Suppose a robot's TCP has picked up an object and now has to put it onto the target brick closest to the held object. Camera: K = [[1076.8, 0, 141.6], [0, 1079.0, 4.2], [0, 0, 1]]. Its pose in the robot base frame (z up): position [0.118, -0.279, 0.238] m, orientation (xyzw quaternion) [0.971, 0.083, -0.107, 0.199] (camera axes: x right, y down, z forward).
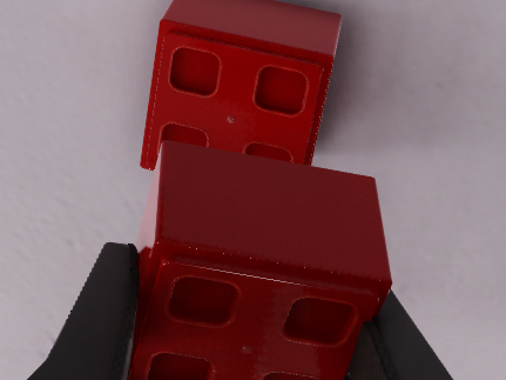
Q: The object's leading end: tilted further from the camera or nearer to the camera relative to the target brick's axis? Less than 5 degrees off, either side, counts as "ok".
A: nearer
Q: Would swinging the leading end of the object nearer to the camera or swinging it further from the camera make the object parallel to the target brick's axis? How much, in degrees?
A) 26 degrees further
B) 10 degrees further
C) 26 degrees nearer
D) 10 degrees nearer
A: B
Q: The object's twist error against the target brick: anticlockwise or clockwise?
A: The twist error is clockwise.
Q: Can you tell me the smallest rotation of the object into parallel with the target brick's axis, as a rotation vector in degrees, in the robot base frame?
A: [-11, -11, 0]
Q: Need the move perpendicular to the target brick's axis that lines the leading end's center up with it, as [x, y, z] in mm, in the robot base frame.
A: [-7.7, 0.0, 0.0]
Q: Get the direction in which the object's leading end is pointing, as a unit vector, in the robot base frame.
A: [-0.20, 0.19, -0.96]
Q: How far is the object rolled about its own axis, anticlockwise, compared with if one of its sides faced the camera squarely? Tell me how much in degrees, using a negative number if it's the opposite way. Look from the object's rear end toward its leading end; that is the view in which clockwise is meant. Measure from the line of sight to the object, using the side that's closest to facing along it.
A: -14
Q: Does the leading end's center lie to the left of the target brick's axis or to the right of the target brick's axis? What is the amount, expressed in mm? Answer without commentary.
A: 7.7 mm right
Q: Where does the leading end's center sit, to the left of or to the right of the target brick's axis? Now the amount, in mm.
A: 7.7 mm right
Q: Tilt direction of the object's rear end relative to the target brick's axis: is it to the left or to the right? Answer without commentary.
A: right
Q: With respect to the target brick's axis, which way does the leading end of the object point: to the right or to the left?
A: left
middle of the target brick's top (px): [230, 119]
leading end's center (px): [244, 233]
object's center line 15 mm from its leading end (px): [246, 313]
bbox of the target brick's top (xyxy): [143, 30, 325, 205]
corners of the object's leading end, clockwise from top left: [162, 138], [377, 176], [318, 317], [125, 284]
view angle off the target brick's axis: 29 degrees
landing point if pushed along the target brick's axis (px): [273, 129]
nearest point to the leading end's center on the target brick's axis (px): [194, 220]
